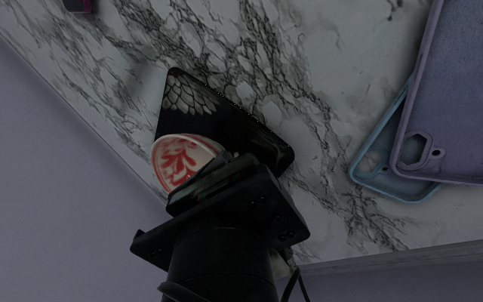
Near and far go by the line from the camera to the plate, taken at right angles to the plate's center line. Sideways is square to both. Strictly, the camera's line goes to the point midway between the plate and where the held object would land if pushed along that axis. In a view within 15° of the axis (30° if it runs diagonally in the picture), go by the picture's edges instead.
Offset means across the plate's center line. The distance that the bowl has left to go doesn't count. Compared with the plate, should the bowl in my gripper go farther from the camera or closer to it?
It should go farther from the camera.
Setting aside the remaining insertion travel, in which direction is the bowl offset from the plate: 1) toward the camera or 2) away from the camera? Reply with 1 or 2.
1
